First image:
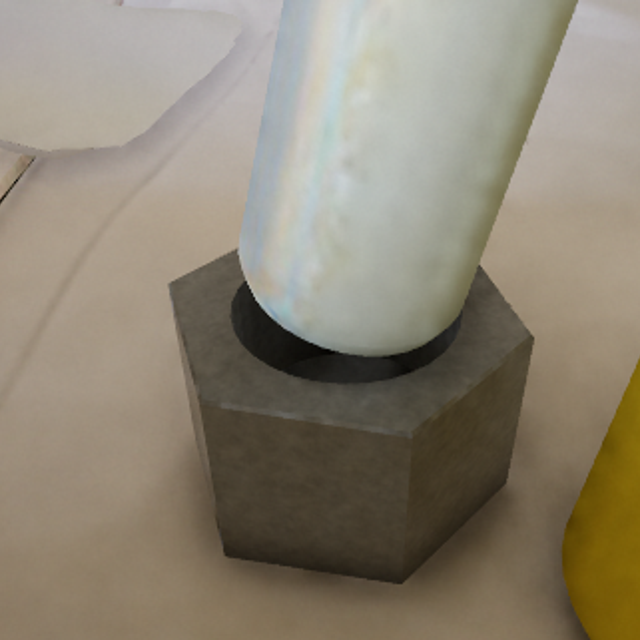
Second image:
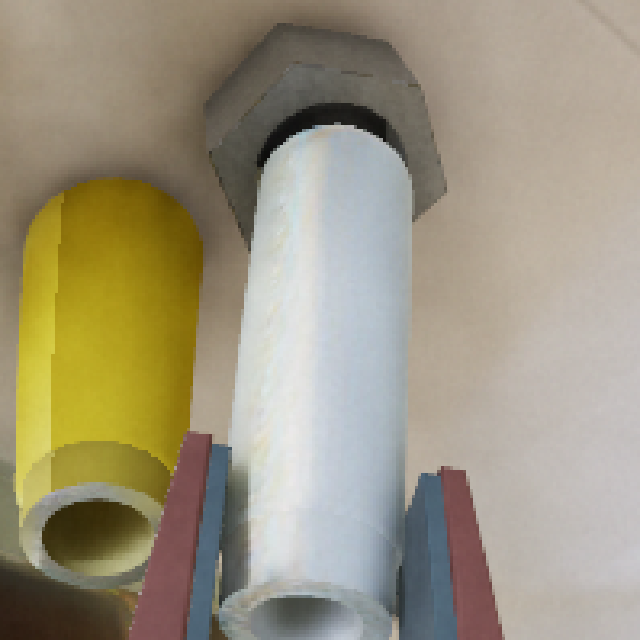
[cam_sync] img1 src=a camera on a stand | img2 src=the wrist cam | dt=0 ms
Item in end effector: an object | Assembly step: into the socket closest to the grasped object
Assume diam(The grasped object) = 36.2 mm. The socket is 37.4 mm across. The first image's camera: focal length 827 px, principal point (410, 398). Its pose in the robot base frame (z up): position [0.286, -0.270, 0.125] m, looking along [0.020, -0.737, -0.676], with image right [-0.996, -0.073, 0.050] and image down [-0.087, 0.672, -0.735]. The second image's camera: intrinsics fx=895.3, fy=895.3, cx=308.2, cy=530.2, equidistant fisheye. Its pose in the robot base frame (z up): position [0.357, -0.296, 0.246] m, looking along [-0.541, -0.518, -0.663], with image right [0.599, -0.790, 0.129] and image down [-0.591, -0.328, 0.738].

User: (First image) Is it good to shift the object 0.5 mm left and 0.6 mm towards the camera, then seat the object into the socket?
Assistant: No. Tilt the object's tail end 12.1° left and 5.7° away from the camera, pivoting on its leading end. Then make that move, and slide it straight in.
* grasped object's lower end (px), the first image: (350, 280)
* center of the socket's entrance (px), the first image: (347, 307)
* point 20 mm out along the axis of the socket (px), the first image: (347, 197)
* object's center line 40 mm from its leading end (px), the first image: (418, 41)
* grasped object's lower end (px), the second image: (336, 183)
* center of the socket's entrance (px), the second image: (332, 172)
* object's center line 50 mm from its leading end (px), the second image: (326, 320)
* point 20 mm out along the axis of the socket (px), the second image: (345, 208)
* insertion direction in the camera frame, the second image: [-0.13, -0.74, 0.66]
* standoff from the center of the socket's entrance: 4.9 mm
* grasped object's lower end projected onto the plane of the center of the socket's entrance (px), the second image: (333, 175)
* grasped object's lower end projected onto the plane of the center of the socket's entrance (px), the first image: (350, 305)
